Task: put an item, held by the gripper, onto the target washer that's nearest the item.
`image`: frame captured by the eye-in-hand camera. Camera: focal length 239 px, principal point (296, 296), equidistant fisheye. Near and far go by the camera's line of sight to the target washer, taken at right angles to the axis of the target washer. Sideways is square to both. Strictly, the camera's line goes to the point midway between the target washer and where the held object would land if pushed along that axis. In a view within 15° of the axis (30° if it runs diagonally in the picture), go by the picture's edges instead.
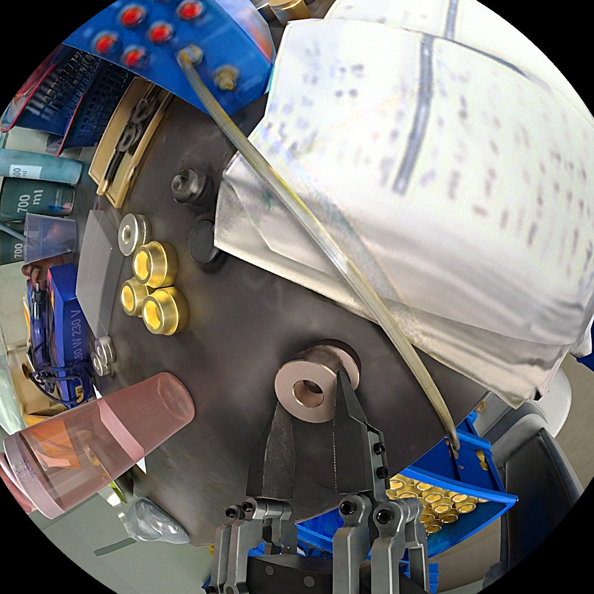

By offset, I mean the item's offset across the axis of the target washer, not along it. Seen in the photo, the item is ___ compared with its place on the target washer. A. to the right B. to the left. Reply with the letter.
B

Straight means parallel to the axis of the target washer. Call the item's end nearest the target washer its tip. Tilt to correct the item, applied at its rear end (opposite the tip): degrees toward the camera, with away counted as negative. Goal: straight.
3°

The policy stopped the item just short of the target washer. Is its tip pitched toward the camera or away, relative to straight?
Its tip is pitched toward the camera.
